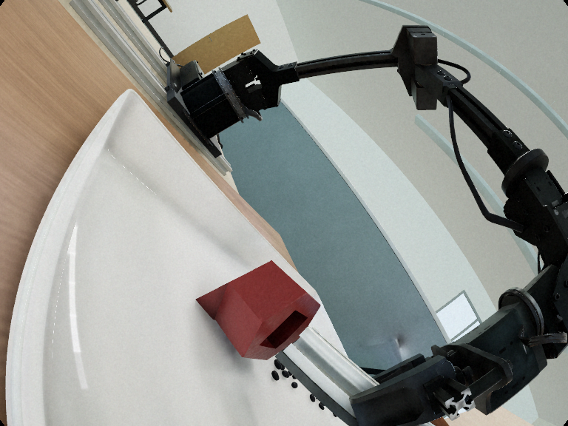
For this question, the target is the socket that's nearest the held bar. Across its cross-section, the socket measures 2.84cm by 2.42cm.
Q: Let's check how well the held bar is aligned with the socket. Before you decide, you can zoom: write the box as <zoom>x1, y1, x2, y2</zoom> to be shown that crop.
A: <zoom>210, 246, 390, 426</zoom>
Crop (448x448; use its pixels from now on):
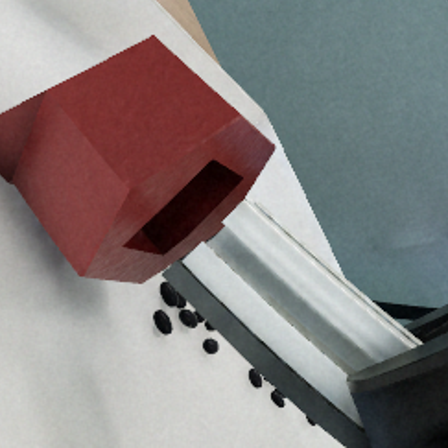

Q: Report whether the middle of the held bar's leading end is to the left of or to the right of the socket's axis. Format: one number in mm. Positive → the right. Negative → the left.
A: 0

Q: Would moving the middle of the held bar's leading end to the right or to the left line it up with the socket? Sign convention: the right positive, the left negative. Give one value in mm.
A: 0

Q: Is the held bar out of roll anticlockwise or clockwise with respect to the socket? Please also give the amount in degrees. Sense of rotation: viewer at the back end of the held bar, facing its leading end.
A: anticlockwise, 1 degree

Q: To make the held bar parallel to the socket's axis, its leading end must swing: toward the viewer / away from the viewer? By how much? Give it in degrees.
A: away, 8 degrees

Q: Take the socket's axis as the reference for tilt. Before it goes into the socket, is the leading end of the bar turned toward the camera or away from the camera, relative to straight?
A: toward

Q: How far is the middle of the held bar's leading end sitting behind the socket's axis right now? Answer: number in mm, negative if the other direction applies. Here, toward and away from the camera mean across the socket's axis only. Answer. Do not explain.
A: 2

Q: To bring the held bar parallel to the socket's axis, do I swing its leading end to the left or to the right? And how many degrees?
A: right, 1 degree

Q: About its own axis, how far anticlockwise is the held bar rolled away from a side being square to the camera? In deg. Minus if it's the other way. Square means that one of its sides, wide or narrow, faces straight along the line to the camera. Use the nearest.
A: 11

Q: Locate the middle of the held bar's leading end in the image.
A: (212, 236)

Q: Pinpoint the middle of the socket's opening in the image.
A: (187, 211)

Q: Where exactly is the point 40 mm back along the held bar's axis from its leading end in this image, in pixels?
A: (338, 352)

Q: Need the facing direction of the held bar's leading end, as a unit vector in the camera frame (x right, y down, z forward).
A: [-0.67, -0.51, 0.54]

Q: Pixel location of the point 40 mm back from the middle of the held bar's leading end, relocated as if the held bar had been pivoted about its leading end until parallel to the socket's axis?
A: (336, 355)

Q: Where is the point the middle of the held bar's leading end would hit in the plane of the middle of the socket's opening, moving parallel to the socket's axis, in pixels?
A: (190, 213)
